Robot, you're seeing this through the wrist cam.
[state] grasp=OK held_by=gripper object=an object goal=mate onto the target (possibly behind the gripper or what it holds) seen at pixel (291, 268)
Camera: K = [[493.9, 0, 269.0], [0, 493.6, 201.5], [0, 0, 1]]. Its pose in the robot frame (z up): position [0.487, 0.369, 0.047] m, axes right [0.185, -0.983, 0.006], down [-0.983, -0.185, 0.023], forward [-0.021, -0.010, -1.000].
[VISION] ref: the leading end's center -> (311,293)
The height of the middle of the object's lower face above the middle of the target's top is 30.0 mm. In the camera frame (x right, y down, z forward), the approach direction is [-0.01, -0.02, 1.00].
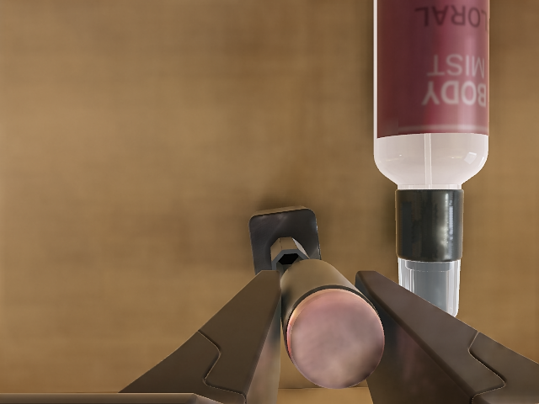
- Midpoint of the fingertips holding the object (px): (310,293)
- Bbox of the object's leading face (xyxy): [277, 258, 345, 327]
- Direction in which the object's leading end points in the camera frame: [0.00, 0.02, 1.00]
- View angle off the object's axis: 10 deg
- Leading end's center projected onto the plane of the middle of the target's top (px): (303,273)
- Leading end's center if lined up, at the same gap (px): (297,287)
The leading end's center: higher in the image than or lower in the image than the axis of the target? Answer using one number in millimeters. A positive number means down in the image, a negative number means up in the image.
1.4
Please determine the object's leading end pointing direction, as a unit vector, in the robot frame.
[-0.04, -0.02, -1.00]
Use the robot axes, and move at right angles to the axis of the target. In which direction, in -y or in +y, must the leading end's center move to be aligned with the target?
+y
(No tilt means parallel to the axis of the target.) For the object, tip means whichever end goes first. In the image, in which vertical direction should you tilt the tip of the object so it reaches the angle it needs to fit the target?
Up
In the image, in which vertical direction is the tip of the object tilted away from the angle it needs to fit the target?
Down
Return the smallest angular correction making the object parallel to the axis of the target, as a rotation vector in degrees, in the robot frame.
[1, -3, 0]
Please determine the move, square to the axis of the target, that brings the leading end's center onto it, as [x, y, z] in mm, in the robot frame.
[0.7, 3.9, 0.0]
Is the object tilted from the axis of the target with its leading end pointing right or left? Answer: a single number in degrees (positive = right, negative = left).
1
